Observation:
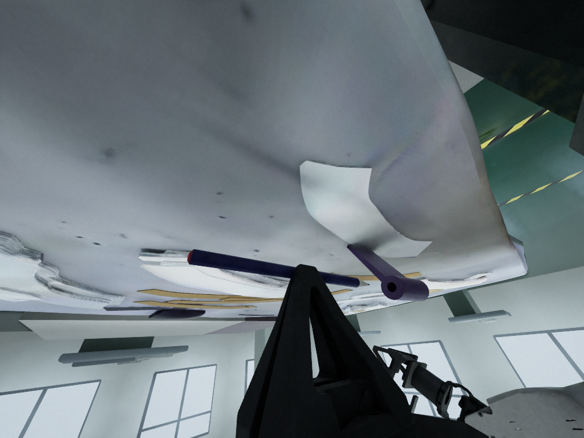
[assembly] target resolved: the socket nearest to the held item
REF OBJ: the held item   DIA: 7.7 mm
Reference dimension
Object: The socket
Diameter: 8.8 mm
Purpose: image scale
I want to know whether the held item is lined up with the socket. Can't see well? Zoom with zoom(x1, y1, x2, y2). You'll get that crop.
zoom(310, 260, 410, 360)
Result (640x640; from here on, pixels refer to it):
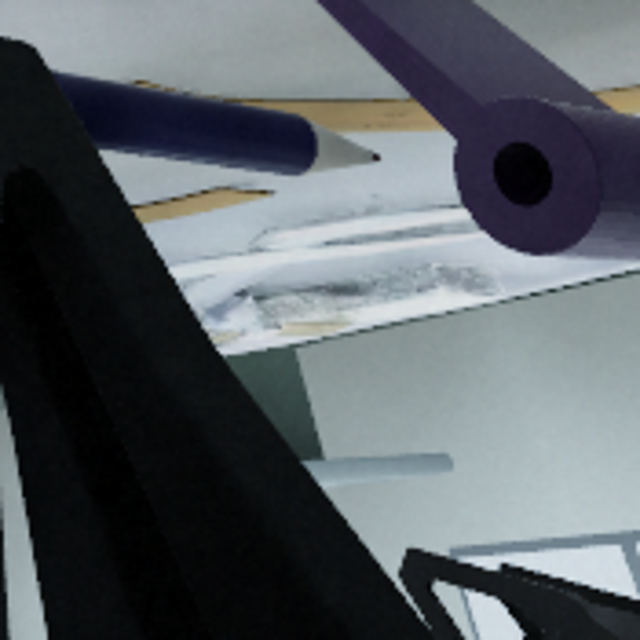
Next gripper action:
Shift the held item 2.3 mm toward the camera. Then push it straight in.
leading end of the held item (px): (380, 158)
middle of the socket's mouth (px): (522, 173)
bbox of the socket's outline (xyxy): [493, 141, 552, 206]
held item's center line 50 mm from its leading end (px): (102, 114)
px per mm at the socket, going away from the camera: 6.8
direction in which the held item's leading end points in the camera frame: [0.84, 0.27, 0.48]
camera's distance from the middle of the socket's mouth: 20.2 cm
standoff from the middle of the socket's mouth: 28.9 mm
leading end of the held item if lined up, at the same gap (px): (395, 159)
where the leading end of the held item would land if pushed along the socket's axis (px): (506, 173)
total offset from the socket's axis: 2.3 mm
